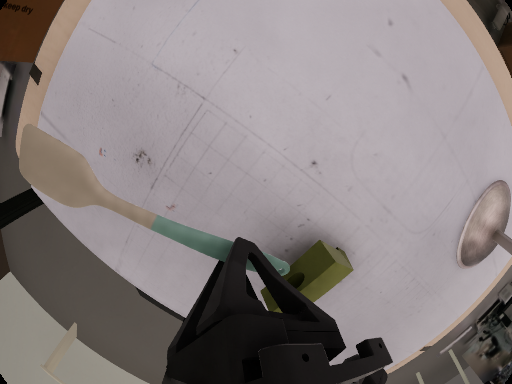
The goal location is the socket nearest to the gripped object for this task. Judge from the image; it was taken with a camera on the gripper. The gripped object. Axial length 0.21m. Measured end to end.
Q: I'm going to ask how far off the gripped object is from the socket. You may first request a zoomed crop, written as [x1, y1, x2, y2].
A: [240, 230, 340, 330]
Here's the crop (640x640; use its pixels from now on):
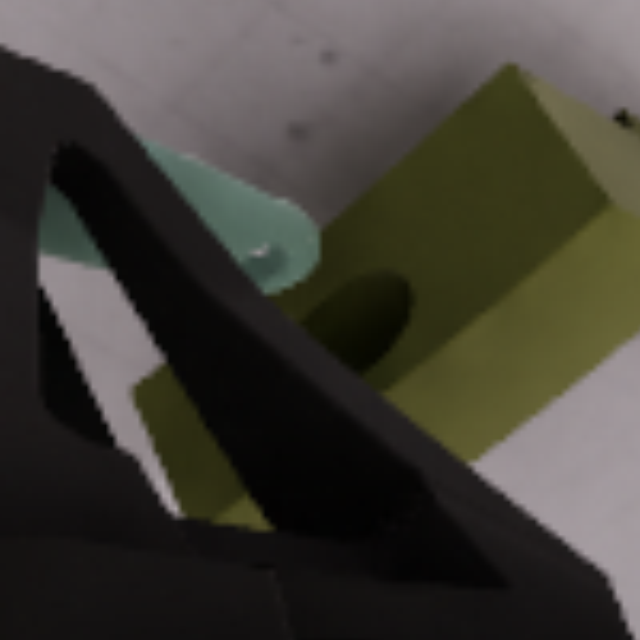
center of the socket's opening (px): (344, 335)
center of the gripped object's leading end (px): (308, 264)
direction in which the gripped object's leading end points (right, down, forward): [0.80, 0.42, 0.42]
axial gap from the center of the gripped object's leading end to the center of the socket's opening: 13.2 mm
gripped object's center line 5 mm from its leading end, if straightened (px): (284, 257)
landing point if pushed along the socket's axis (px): (367, 281)
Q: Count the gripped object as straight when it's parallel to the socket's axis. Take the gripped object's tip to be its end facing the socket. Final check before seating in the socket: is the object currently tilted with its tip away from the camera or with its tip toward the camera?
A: It is tilted with its tip 11.7° toward the camera.
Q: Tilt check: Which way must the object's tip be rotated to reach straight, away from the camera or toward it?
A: The tip must be rotated 11.7° away from the camera.
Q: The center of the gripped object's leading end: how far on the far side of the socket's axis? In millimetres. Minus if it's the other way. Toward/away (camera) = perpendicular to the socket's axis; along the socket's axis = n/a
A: -1.2
